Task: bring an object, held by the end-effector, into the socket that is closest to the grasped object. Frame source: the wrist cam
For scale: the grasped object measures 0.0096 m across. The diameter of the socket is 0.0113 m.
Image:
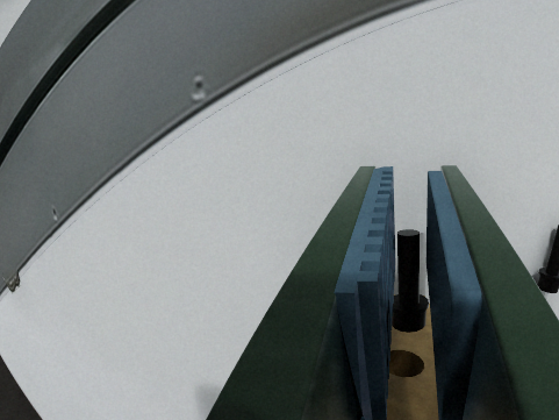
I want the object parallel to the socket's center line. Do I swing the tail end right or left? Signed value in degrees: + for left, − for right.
-9
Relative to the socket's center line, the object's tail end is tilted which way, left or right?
Left
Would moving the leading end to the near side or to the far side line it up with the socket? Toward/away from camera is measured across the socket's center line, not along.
Near side
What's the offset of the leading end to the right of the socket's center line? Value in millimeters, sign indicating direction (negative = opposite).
0
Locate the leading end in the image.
(408, 323)
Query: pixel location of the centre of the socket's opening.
(402, 362)
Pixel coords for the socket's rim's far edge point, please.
(404, 350)
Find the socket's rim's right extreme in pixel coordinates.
(424, 366)
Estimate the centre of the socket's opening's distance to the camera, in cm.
9.0 cm
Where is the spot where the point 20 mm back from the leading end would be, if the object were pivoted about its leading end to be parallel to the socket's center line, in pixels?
(422, 246)
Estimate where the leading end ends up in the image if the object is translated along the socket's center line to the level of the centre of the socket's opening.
(402, 356)
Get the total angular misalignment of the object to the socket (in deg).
9°
